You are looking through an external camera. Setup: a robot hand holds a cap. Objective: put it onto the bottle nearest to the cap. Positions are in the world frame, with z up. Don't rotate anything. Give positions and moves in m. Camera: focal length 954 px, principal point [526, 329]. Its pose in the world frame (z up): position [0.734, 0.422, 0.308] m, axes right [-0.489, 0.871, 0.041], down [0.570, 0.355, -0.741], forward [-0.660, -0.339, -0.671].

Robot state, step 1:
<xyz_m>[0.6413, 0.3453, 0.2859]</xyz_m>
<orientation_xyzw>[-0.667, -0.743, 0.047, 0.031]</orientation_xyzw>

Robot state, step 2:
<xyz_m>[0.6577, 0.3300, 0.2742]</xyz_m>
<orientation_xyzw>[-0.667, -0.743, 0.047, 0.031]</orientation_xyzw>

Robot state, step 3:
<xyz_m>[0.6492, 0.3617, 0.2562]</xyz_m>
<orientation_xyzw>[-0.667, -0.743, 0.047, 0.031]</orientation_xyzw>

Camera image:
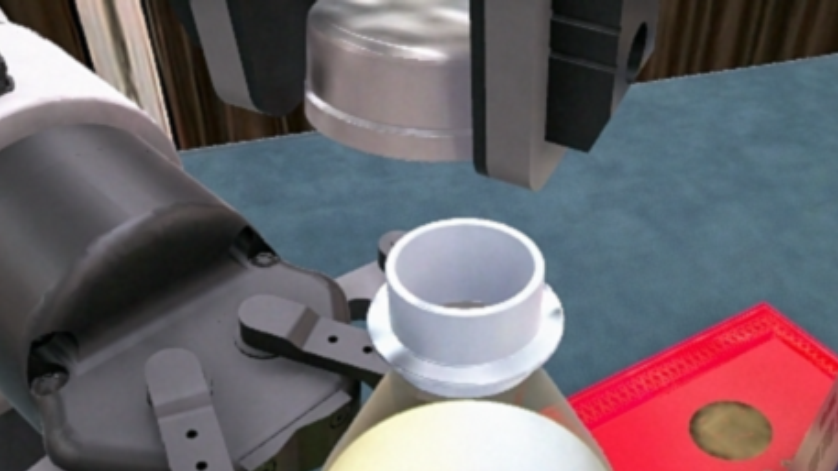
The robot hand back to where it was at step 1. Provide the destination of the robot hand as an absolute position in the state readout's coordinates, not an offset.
[0.6413, 0.3453, 0.2859]
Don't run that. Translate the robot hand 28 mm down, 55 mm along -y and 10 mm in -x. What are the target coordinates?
[0.6392, 0.3067, 0.2282]
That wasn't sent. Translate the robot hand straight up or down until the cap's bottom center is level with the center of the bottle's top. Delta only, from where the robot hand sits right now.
[0.0000, 0.0000, -0.0322]
